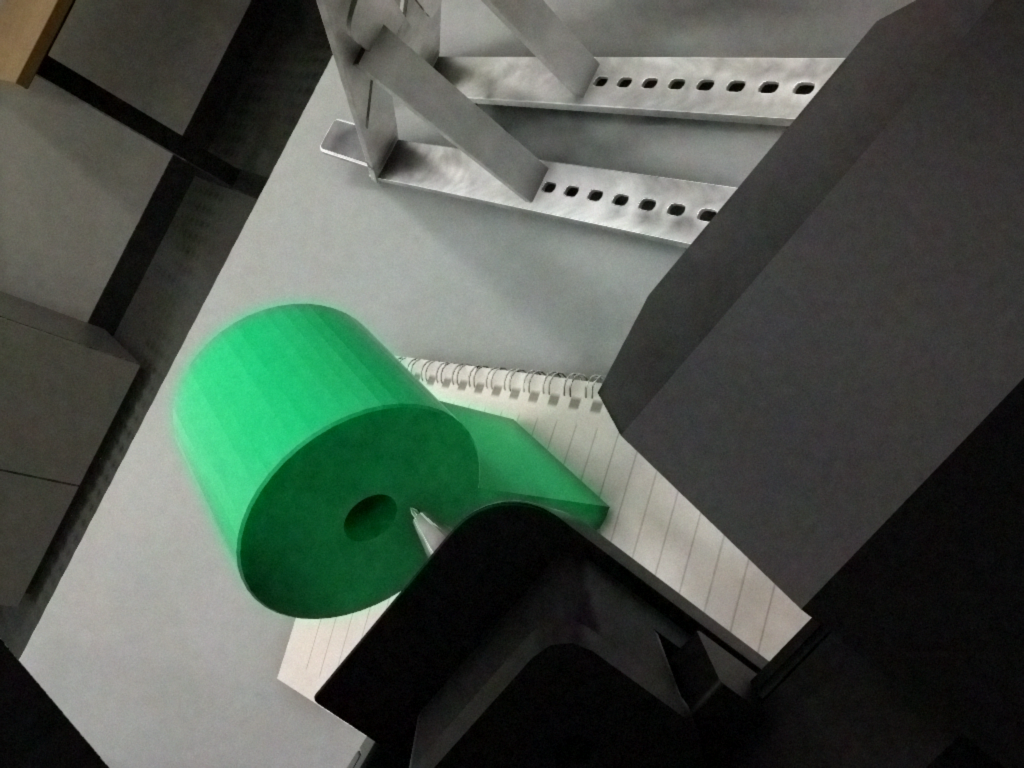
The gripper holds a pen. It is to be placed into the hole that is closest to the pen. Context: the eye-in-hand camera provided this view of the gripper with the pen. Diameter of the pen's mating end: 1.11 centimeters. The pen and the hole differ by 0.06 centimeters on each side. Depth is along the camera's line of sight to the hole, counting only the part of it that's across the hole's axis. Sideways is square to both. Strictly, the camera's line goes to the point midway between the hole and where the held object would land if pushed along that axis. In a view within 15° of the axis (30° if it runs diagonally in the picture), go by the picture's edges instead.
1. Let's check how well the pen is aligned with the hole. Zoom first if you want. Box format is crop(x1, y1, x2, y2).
crop(350, 390, 530, 570)
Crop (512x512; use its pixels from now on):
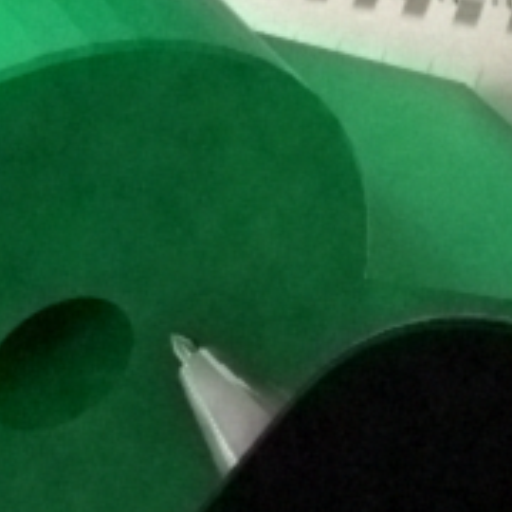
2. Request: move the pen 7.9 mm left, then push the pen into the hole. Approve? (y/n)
No. Swing the pen's tail end 2° left and 16° to the near side, pivoting on its leading end. Then make that move, and slide it straight in.
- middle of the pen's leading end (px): (173, 334)
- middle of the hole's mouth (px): (59, 364)
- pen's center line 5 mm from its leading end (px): (213, 382)
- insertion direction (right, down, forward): [-0.56, -0.48, 0.68]
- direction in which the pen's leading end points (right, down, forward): [-0.65, -0.62, 0.44]
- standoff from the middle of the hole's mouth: 4.7 mm
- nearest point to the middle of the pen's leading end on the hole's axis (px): (86, 402)
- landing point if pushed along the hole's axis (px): (144, 298)
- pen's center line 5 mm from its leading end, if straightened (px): (205, 375)
